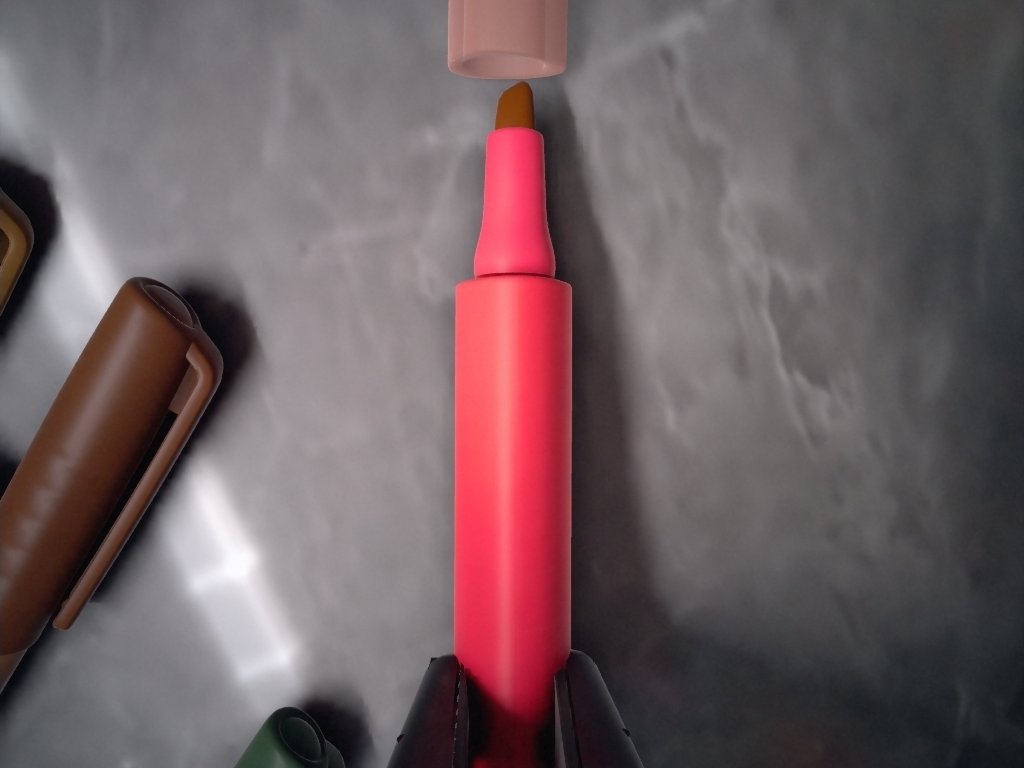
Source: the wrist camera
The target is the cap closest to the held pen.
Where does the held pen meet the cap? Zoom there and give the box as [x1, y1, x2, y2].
[450, 40, 730, 320]
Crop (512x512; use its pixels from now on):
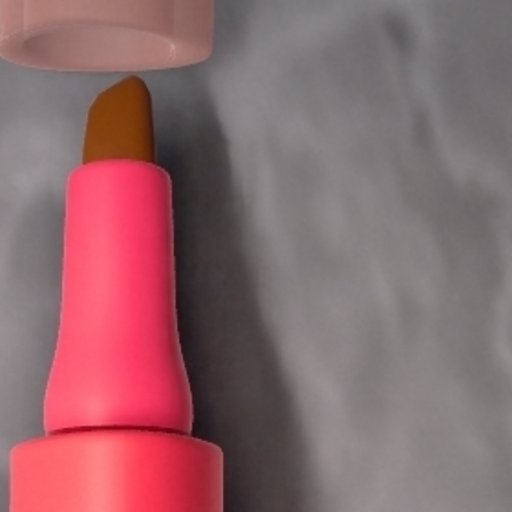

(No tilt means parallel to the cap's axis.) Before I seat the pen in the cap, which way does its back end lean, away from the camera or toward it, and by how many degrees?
Toward the camera, by 10 degrees.

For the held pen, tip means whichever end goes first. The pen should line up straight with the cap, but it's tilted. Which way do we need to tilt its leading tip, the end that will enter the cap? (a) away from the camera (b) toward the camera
b

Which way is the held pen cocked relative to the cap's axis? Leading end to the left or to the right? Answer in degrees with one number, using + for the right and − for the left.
-1

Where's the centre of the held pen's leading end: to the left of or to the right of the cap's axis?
right

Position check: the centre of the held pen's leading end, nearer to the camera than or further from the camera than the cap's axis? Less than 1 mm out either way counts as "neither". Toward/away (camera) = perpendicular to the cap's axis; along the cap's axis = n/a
neither
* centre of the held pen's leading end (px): (125, 74)
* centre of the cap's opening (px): (98, 49)
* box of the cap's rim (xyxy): [24, 30, 173, 66]
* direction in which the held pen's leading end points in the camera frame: [0.00, -1.00, -0.01]
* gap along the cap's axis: 1.7 mm
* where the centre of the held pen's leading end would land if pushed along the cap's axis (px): (126, 48)
